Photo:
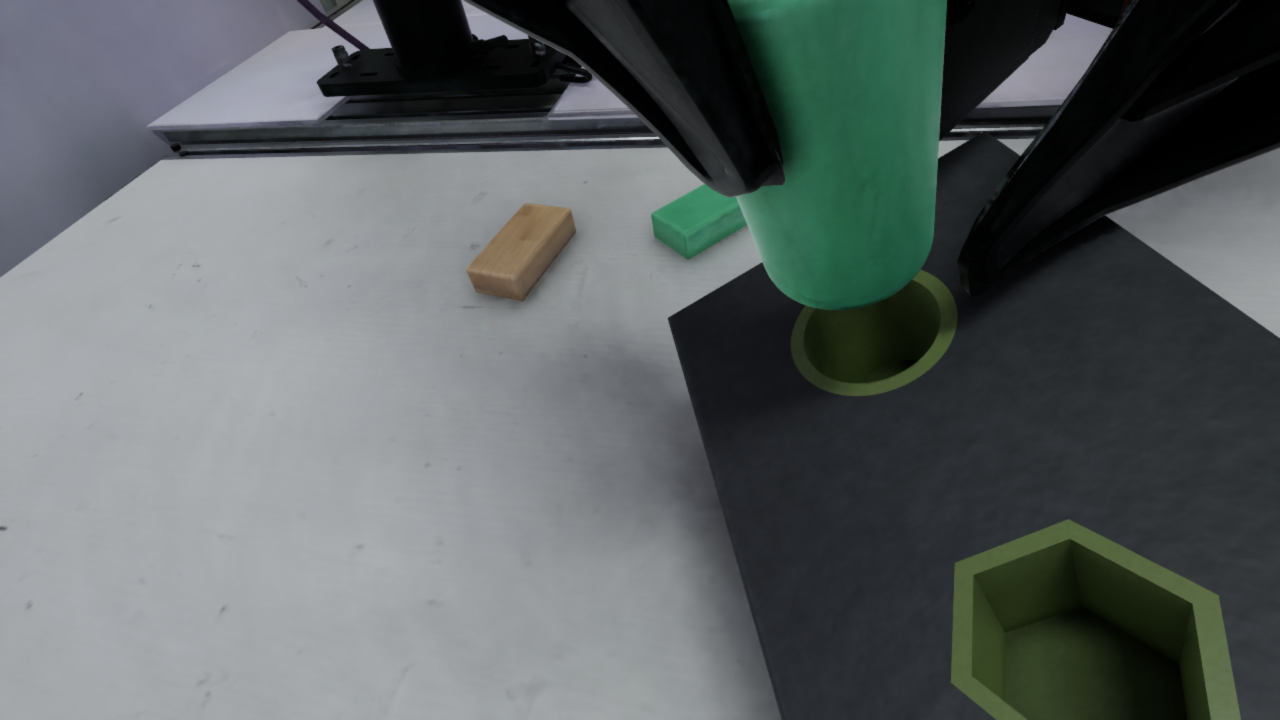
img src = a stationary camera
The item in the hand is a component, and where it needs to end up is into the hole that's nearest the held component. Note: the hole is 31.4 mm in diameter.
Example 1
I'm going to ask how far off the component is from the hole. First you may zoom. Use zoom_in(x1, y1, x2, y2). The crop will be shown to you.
zoom_in(560, 0, 1280, 720)
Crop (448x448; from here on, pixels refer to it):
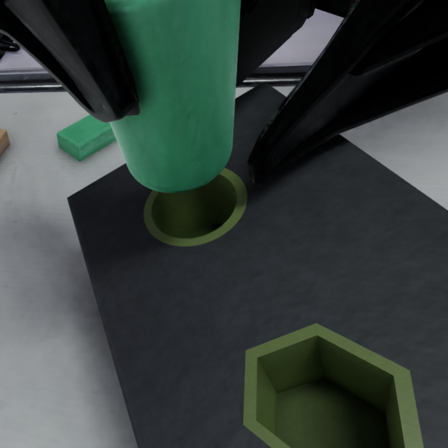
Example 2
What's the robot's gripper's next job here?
Swing the component's tail end 7.5° left and 15.8° away from the camera, pivoting on its leading end. Move the component 2.9 mm left and 7.5 mm away from the camera. Then push it straight in.
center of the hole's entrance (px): [191, 203]
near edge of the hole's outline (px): [205, 234]
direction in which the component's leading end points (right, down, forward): [0.39, 0.39, 0.84]
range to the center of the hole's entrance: 14.8 cm
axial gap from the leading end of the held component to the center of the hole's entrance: 33.7 mm
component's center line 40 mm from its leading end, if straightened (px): [121, 32]
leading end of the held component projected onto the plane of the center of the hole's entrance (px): [205, 214]
